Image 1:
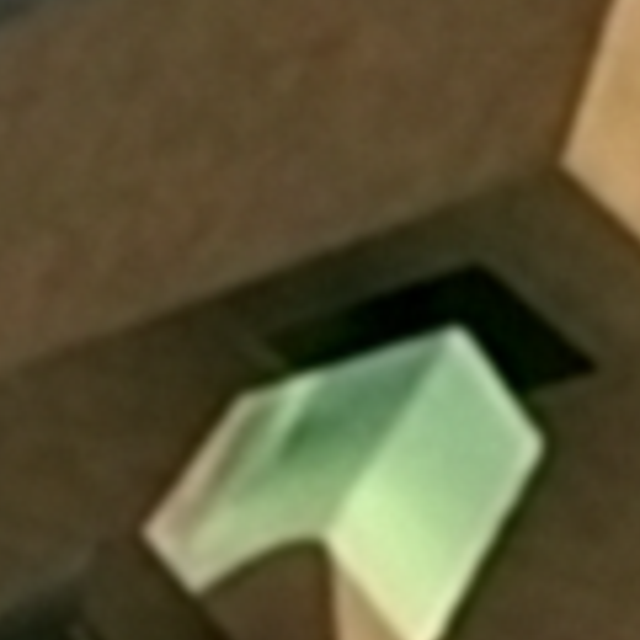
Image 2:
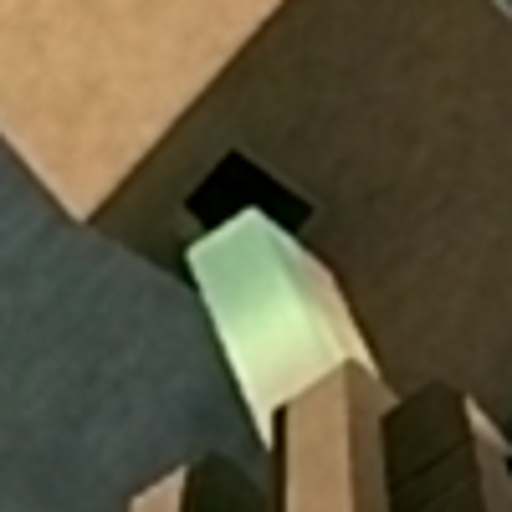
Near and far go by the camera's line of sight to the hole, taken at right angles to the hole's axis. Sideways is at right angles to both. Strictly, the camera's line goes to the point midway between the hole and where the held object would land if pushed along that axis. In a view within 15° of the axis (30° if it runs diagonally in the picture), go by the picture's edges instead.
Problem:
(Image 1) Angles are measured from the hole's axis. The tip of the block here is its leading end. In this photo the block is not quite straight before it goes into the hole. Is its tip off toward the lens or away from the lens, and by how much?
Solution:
Away from the lens, 12.3°
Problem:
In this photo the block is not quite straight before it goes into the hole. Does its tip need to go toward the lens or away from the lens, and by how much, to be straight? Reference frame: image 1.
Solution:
Toward the lens, 12.3°
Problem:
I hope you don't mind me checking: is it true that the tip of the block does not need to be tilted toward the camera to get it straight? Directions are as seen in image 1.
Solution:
No
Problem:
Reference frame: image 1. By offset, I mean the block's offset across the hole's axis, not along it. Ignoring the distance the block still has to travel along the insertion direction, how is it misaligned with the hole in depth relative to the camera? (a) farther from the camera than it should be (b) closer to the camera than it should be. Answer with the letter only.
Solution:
b
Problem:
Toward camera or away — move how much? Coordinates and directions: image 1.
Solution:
1.9 mm away from the camera.
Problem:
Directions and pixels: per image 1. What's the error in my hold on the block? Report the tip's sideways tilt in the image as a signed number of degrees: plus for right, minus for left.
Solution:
9.8°
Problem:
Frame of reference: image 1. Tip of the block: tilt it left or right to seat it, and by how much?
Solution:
Left by 9.8°
